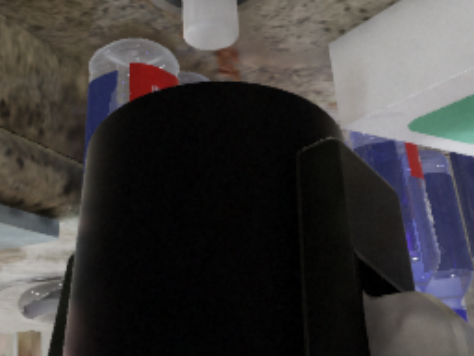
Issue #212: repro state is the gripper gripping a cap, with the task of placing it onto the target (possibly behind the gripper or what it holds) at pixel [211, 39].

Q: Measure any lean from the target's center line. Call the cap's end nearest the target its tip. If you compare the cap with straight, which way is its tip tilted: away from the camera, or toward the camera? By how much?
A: Away from the camera, 15 degrees
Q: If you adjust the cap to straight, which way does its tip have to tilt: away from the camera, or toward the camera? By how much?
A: Toward the camera, 15 degrees
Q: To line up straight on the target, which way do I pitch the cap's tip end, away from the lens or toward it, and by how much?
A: Toward the lens, 15°
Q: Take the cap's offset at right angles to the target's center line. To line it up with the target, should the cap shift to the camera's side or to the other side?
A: the camera's side
